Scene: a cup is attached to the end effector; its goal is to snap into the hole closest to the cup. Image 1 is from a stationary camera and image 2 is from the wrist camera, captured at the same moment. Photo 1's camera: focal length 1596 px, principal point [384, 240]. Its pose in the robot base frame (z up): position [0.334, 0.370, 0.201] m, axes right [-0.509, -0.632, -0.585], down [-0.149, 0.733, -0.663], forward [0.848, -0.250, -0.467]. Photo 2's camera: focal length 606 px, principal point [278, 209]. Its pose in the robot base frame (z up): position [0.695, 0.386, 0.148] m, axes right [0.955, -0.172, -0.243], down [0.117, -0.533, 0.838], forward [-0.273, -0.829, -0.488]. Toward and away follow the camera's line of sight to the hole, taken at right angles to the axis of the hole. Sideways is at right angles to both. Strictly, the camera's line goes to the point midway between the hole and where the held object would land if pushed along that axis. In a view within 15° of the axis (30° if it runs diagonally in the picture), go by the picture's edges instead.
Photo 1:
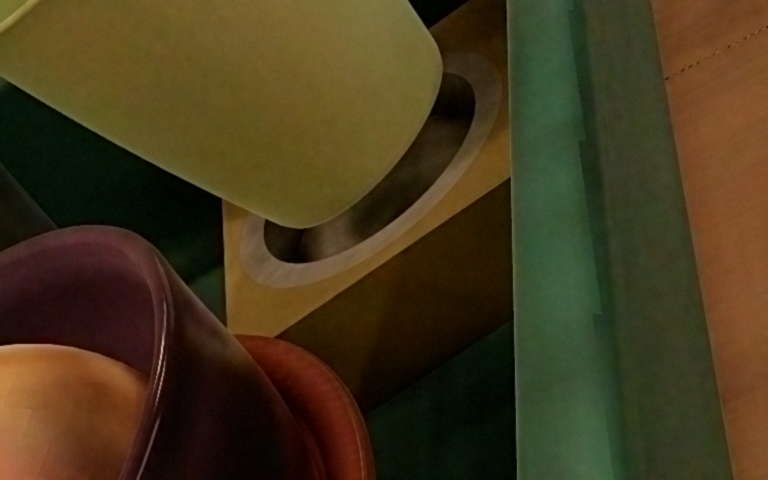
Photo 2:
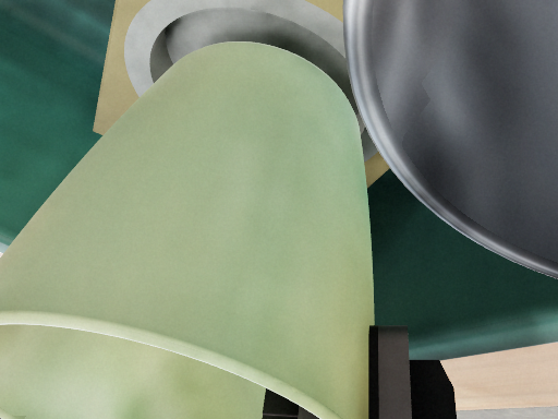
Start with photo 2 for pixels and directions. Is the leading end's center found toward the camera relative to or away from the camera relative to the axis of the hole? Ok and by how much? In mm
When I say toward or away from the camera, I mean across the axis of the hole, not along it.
Away, 3 mm

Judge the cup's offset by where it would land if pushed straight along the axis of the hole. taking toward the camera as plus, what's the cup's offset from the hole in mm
-3 mm

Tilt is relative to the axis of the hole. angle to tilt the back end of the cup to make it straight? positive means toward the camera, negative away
-8°

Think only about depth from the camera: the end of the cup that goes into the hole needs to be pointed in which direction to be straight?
Toward the camera

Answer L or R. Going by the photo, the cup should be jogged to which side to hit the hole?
L

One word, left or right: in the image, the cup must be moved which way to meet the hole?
left
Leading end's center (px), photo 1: [359, 135]
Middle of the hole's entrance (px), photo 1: [366, 164]
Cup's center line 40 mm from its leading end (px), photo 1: [229, 24]
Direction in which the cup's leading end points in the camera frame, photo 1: [0.69, 0.57, 0.45]
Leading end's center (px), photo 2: [259, 123]
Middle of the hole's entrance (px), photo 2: [257, 97]
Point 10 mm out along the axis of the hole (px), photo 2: [246, 127]
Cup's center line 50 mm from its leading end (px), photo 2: [204, 282]
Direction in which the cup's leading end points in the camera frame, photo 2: [0.21, -0.76, 0.61]
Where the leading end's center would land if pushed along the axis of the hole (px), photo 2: [264, 107]
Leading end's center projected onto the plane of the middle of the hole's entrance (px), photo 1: [374, 152]
